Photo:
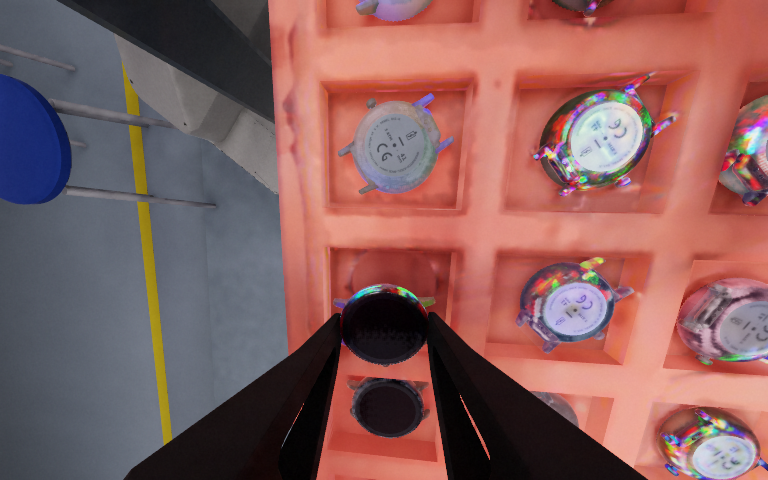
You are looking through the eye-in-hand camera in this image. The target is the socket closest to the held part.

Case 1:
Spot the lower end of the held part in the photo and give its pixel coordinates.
x=384, y=316
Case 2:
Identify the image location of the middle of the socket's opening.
x=386, y=301
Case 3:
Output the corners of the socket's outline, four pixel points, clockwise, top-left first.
x=321, y=246, x=457, y=252, x=448, y=354, x=324, y=343
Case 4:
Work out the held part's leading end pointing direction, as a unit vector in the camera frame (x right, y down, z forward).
[0.03, -0.25, 0.97]
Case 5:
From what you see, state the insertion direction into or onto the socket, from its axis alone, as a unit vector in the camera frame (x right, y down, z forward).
[0.09, -0.18, 0.98]
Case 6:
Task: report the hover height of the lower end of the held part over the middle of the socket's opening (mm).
3.2
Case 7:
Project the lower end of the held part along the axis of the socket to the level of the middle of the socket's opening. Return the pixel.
x=385, y=313
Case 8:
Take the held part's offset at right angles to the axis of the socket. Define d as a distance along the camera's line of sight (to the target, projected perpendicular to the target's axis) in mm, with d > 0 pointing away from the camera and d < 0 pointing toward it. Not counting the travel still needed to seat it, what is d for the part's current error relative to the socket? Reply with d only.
7.0
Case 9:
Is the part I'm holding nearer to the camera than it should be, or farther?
It's farther than it should be.
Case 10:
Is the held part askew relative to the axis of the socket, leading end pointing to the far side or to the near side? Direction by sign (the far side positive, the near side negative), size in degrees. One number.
-3
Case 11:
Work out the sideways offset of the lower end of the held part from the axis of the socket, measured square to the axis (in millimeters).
7.0
